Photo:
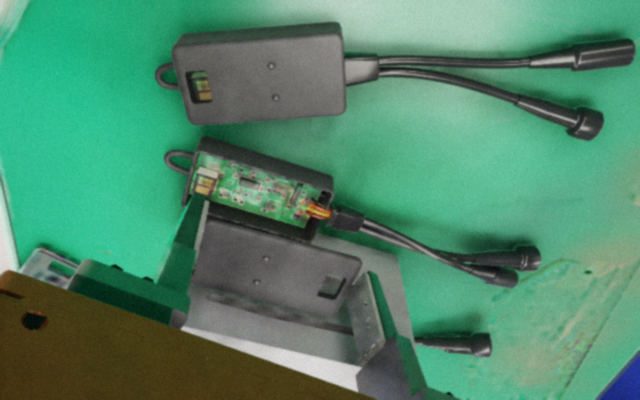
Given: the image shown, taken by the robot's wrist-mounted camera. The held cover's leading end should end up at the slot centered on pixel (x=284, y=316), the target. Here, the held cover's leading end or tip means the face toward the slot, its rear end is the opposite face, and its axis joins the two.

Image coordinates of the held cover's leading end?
(261, 300)
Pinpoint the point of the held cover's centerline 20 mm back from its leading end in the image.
(275, 266)
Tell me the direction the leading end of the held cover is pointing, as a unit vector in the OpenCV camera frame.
[-0.35, 0.79, 0.51]
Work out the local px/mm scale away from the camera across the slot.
1.7
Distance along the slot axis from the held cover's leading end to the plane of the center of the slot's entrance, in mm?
2.6 mm
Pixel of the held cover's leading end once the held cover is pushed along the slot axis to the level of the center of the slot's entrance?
(259, 303)
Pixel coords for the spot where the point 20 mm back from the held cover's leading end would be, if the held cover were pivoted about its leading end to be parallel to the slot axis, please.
(275, 268)
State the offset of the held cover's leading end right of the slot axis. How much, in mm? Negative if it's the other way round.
-12.1
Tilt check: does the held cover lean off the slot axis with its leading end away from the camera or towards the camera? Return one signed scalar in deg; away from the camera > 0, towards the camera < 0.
-3
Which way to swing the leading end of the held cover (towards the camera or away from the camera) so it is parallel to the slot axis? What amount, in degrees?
3° away
